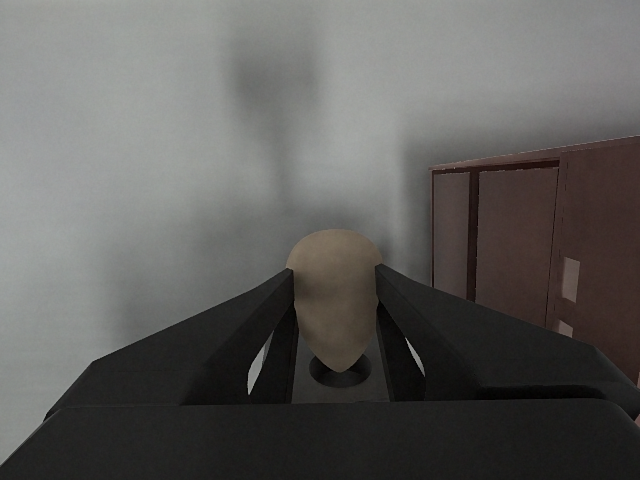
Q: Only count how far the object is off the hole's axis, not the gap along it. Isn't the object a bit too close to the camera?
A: Yes

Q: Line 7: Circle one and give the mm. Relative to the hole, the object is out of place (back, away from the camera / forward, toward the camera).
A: Forward, toward the camera, 6 mm

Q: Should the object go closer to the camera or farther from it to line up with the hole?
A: Farther

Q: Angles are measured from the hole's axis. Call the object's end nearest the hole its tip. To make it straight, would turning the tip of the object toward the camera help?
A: No

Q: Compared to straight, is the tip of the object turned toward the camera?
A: Yes
